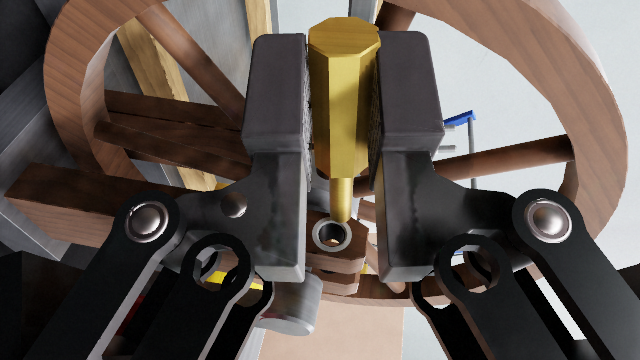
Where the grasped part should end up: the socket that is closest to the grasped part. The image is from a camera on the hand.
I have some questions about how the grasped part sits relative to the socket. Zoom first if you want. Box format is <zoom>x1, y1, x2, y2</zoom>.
<zoom>280, 120, 430, 270</zoom>
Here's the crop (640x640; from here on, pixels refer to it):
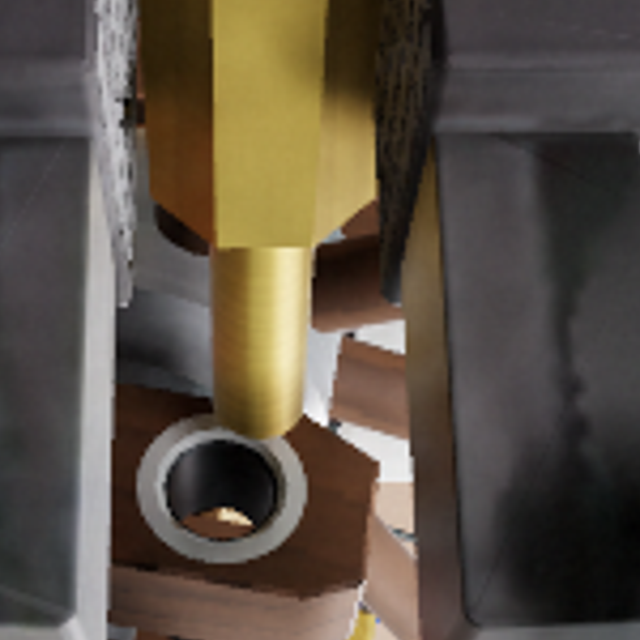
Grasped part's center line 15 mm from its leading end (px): x=261, y=235
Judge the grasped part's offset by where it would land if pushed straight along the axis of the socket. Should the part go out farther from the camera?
No
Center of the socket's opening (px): x=221, y=487
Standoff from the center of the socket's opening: 0.4 mm
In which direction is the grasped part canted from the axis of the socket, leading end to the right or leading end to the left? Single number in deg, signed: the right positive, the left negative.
1
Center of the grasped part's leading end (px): x=258, y=409
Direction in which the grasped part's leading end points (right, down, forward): [0.03, 0.62, 0.78]
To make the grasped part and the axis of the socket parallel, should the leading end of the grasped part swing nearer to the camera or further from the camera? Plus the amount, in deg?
1 deg further
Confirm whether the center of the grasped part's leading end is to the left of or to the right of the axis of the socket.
Right
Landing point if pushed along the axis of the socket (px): x=258, y=413
